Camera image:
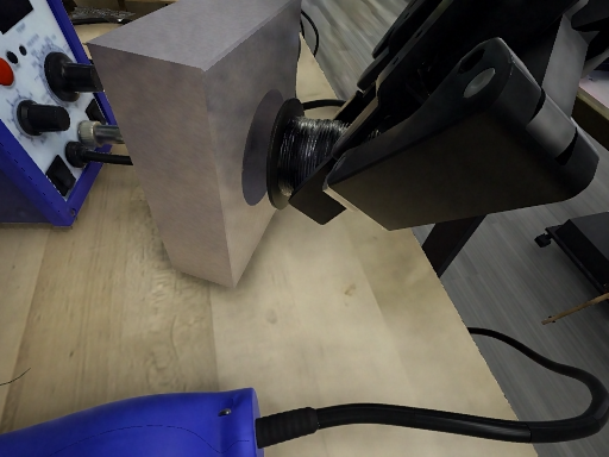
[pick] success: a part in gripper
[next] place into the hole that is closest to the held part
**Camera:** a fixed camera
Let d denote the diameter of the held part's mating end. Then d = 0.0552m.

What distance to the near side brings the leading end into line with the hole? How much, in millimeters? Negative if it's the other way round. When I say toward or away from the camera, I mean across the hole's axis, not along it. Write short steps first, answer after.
Leading end at [286, 155], hole at [265, 150]
Gap along the axis ≈ 11.1 mm
Pushed straight in, it lands at [266, 150]
Its miss has a component of 0.2 px to the far side
Scale that way ≈ 0.6 px/mm
Offset = 0.2 / 0.6 = 0.3 mm
Final answer: +0.3
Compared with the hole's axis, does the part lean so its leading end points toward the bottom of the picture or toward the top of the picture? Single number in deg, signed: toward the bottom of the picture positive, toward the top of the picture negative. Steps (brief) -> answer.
Leading end at [286, 155]
10 mm back along its center line: [305, 158]
If it were straight, that would be at [305, 160]
The difference has a component of 1.8 px toward the top of the picture
At about 2.05 px/mm, that's 1.8 / 2.05 = 0.9 mm
Its back end leans asin(0.9 / 10) = 5° that way, so its leading end points toward the bottom of the picture
Final answer: +5
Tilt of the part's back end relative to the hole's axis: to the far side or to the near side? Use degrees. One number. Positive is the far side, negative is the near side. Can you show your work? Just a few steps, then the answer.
If it were straight, the part would be seen about 76° from end-on
It's seen about 72° from end-on
Its back end leans 76 - 72 = 4° to the near side, so its leading end points to the far side
Final answer: -4
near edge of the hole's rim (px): [245, 144]
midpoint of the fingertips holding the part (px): [317, 179]
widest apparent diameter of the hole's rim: 119 px
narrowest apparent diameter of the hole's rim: 36 px
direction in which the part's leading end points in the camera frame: [-0.96, -0.20, 0.21]
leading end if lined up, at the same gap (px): [286, 155]
